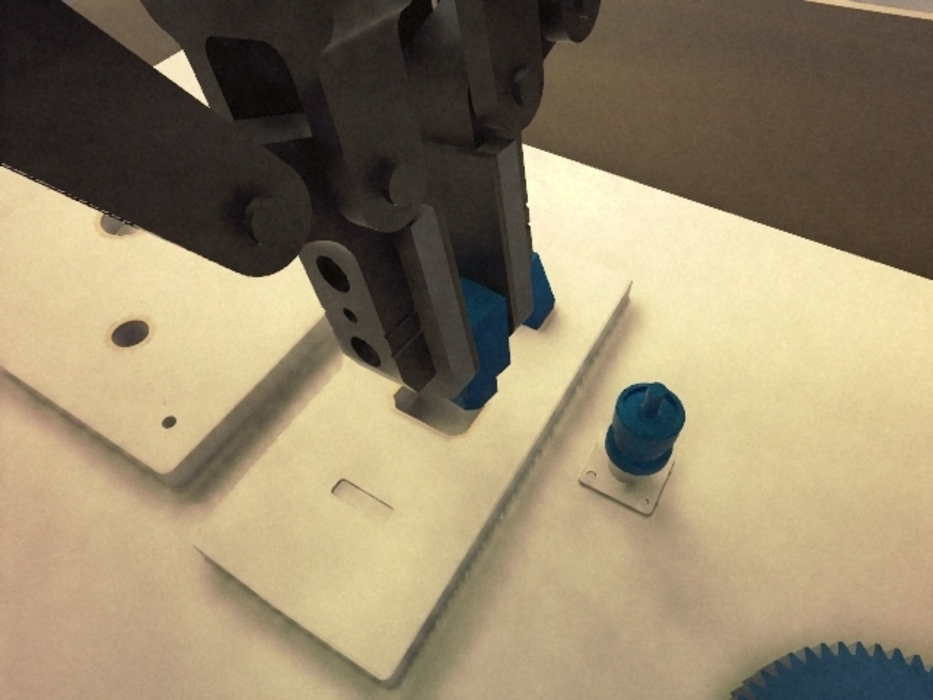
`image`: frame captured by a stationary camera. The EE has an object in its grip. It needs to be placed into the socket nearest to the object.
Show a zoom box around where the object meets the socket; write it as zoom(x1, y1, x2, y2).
zoom(390, 310, 600, 520)
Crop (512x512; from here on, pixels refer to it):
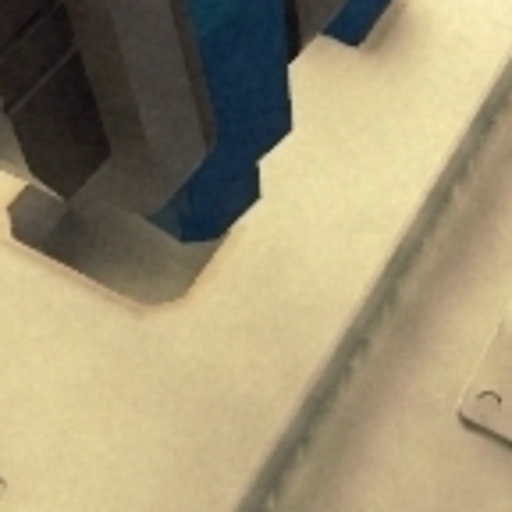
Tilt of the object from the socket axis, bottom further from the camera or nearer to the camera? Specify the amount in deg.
6° nearer
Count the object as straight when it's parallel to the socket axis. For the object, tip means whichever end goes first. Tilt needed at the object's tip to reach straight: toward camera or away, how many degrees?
Away, 6°
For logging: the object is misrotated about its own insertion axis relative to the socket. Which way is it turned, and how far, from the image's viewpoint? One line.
clockwise 11 degrees
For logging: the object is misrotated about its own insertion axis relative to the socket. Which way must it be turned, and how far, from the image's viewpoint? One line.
counterclockwise 11 degrees
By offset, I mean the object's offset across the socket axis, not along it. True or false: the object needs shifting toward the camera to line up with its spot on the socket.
False
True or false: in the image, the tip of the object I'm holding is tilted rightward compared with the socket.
True
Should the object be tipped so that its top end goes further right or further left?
right
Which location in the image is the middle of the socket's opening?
(111, 228)
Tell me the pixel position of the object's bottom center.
(159, 179)
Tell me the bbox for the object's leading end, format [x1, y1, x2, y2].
[76, 114, 261, 243]
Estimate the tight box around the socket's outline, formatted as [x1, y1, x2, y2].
[8, 149, 228, 305]
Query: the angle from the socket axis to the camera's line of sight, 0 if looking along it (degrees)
33
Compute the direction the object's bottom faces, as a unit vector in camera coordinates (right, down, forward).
[0.10, 0.67, 0.73]
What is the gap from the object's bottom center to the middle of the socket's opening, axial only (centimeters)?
1.57
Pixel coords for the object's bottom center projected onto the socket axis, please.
(100, 132)
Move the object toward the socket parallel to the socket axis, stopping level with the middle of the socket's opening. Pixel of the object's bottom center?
(165, 273)
